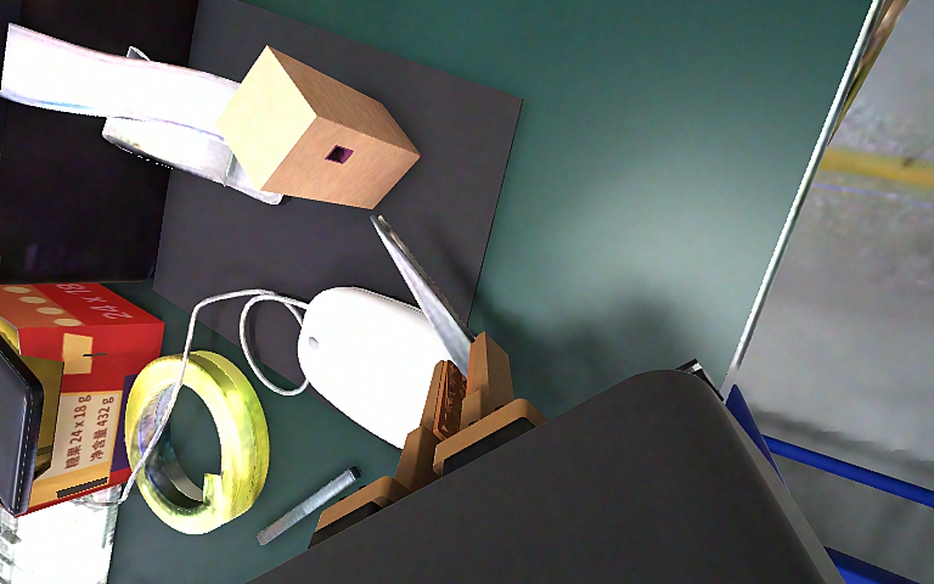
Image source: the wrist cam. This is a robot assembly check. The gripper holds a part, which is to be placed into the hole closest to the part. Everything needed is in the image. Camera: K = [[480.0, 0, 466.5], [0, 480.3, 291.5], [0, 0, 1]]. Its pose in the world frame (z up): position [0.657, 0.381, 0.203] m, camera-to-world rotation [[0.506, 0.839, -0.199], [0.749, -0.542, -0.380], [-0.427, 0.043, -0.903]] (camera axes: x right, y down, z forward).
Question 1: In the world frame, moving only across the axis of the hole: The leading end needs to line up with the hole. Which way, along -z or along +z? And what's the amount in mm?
-z, 3.4 mm
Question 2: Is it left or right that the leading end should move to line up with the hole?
right
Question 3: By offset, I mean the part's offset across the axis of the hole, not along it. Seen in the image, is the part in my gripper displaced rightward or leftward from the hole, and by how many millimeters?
Leftward, 2.1 mm
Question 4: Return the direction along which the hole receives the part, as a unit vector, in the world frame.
[-1.00, -0.09, 0.00]
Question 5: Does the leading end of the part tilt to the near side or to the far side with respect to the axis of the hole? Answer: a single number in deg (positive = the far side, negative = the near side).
-10
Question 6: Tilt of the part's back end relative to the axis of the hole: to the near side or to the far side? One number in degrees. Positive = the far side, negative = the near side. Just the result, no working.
+10
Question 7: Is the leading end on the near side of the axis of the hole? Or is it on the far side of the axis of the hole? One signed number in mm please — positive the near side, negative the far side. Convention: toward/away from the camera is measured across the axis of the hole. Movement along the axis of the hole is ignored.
+2.8
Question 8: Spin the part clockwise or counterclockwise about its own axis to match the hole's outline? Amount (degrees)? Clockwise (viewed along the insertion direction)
counterclockwise, 2°
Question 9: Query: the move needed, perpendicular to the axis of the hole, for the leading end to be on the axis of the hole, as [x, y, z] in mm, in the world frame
[-0.1, 0.7, -3.4]
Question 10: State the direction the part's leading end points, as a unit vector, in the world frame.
[-0.99, 0.01, 0.15]
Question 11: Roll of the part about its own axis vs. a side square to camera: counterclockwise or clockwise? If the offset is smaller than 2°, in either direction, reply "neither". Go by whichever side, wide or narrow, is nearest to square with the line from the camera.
counterclockwise
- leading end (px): (376,216)
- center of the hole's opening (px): (339,155)
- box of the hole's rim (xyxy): [326, 146, 352, 163]
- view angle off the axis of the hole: 56°
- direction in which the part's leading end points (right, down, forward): [-0.56, -0.83, 0.06]
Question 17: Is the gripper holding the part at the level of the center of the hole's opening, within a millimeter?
no
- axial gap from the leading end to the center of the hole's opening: 32.3 mm
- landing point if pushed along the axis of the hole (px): (332,154)
